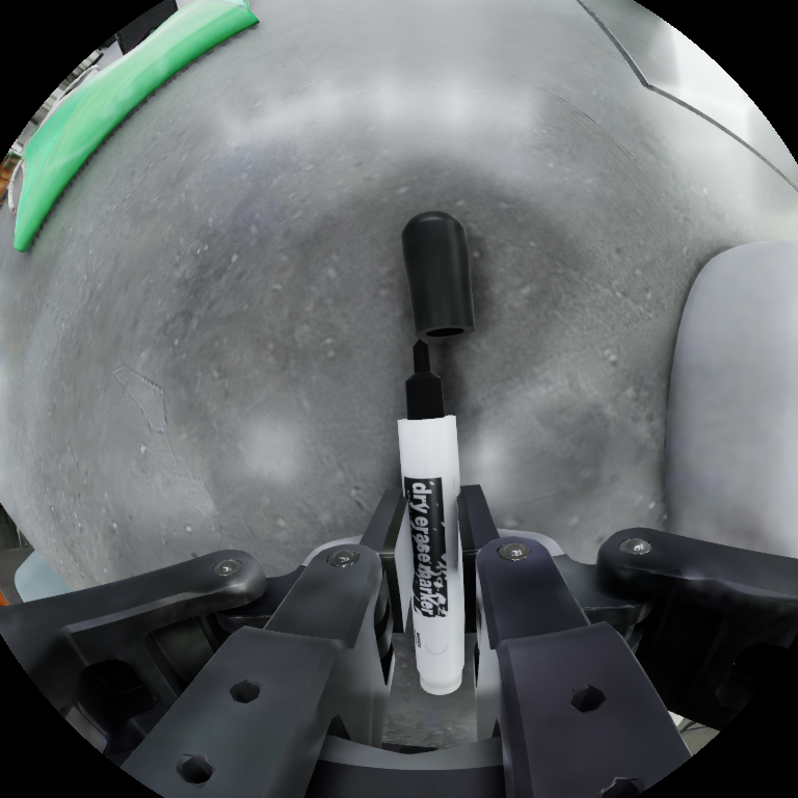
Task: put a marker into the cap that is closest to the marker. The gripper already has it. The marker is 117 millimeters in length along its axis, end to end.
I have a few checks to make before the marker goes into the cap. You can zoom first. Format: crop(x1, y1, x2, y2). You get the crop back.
crop(360, 300, 540, 480)
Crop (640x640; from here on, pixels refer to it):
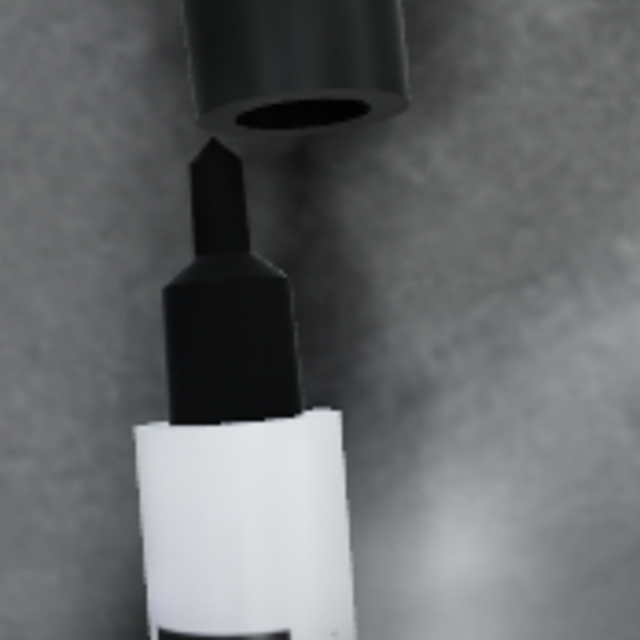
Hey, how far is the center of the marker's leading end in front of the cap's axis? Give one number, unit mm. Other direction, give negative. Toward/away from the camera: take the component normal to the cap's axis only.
1.8
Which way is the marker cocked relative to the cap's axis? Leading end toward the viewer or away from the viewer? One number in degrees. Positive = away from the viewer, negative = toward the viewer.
0
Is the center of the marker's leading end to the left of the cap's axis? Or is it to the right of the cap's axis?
Left
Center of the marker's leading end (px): (212, 135)
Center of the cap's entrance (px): (302, 114)
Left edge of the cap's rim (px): (233, 121)
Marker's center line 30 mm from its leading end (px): (246, 541)
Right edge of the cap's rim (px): (372, 109)
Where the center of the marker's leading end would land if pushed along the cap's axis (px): (211, 118)
